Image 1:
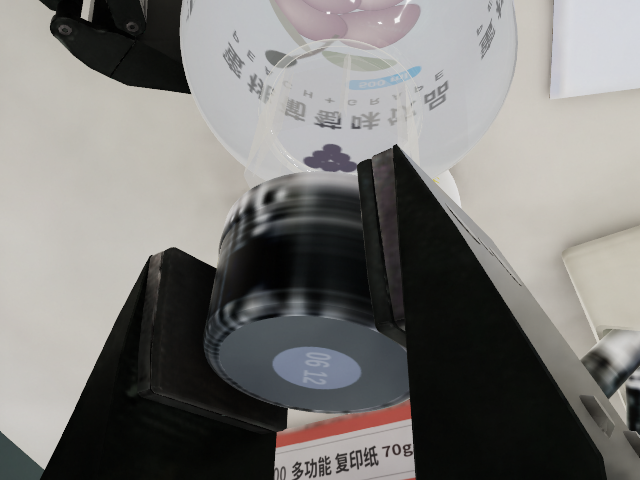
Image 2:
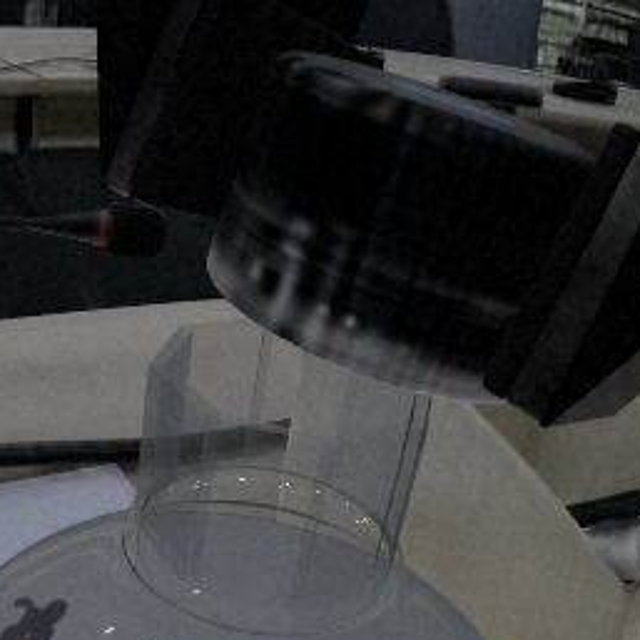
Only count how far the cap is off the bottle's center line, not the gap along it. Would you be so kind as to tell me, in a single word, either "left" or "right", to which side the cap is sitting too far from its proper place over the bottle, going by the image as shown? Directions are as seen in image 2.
right

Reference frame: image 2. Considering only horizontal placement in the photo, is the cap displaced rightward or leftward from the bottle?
It's displaced rightward.

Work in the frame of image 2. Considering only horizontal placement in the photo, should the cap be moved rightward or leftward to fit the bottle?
It should be moved leftward.

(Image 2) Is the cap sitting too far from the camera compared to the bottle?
Yes

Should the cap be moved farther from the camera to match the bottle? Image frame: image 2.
No

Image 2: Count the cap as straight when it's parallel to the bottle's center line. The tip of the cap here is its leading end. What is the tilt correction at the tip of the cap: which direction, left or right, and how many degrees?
Right, 8°

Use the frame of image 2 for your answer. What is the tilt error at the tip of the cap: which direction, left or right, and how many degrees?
Left, 8°
